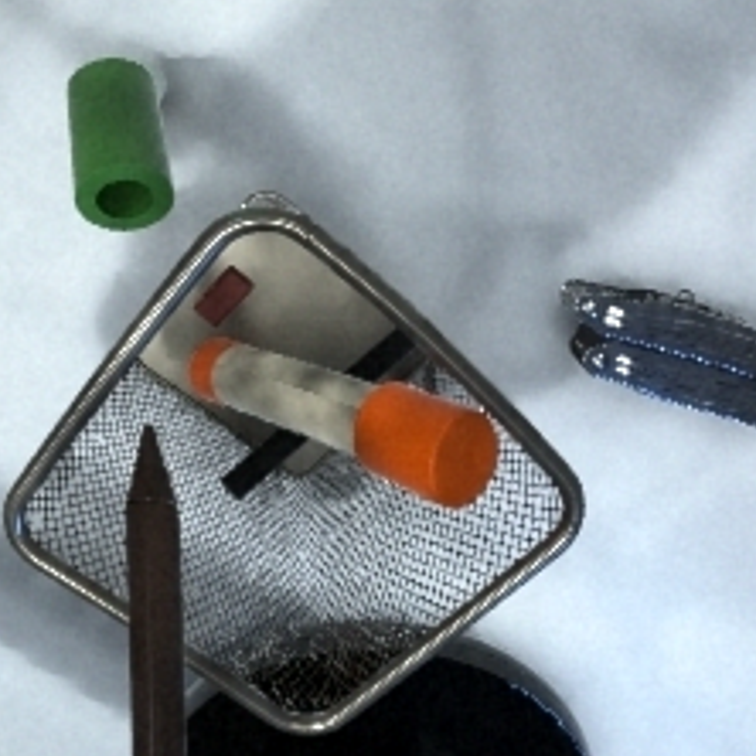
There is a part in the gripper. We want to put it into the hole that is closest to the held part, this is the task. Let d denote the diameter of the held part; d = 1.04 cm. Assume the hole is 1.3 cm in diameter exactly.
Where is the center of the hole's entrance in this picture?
(124, 199)

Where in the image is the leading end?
(148, 426)

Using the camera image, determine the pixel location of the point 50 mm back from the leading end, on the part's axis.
(157, 681)

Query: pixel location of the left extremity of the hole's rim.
(95, 202)

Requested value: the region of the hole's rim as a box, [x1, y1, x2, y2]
[95, 179, 154, 218]

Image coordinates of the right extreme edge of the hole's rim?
(154, 197)

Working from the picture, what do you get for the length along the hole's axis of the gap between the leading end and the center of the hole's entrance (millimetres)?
62.7 mm

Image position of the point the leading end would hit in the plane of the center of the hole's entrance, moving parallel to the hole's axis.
(126, 203)

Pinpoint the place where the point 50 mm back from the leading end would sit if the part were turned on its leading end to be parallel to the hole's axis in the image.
(166, 672)

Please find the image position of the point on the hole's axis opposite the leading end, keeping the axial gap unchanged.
(147, 422)

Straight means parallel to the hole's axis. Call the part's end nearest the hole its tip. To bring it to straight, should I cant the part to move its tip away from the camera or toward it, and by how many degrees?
Tip away from the camera, 12.0°

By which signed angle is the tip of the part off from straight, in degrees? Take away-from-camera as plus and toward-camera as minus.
-12.0°

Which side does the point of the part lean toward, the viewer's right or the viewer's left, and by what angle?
The viewer's right, 1.9°

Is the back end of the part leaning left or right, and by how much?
Left, 1.9°
